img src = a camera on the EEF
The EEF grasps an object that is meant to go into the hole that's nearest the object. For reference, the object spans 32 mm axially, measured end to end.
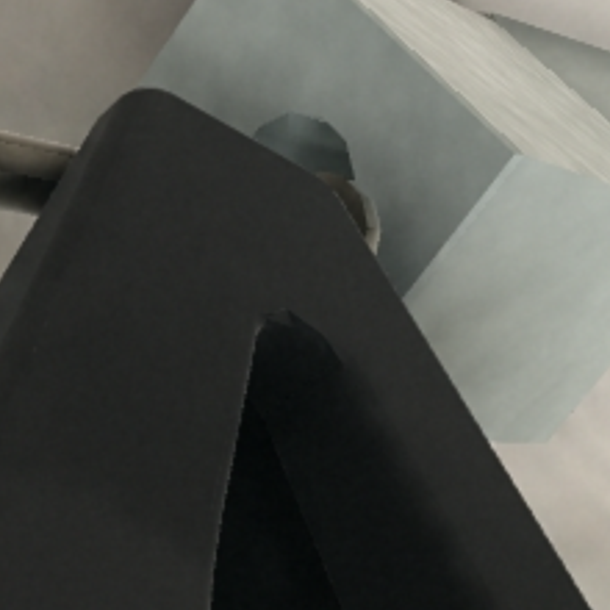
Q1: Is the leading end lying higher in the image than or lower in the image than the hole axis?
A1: Lower

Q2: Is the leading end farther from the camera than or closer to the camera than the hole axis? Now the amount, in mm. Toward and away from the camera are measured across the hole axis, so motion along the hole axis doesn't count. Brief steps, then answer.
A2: Leading end at (343, 238), hole at (289, 188)
Gap along the axis ≈ 4.1 mm
Pushed straight in, it lands at (380, 245)
Its miss has a component of 100.7 px closer to the camera
Scale that way ≈ 11.99 px/mm
Offset = 100.7 / 11.99 = 8.4 mm
Final answer: Closer, 8.4 mm

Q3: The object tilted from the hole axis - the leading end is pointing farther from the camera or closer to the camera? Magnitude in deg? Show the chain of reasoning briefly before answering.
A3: Leading end at (343, 238)
20 mm back along its center line: (102, 190)
If it were straight, that would be at (120, 191)
The difference has a component of 18.3 px farther from the camera
At about 13.72 px/mm, that's 18.3 / 13.72 = 1.3 mm
Its rear end leans asin(1.3 / 20) = 4° that way, so its leading end points closer to the camera
Final answer: Closer, 4°

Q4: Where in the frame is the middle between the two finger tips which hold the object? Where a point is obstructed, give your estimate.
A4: (204, 197)

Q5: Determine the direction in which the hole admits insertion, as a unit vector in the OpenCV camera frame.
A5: [0.56, 0.16, 0.81]

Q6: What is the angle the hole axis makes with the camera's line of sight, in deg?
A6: 39°

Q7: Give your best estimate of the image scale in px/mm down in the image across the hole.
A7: 14.6
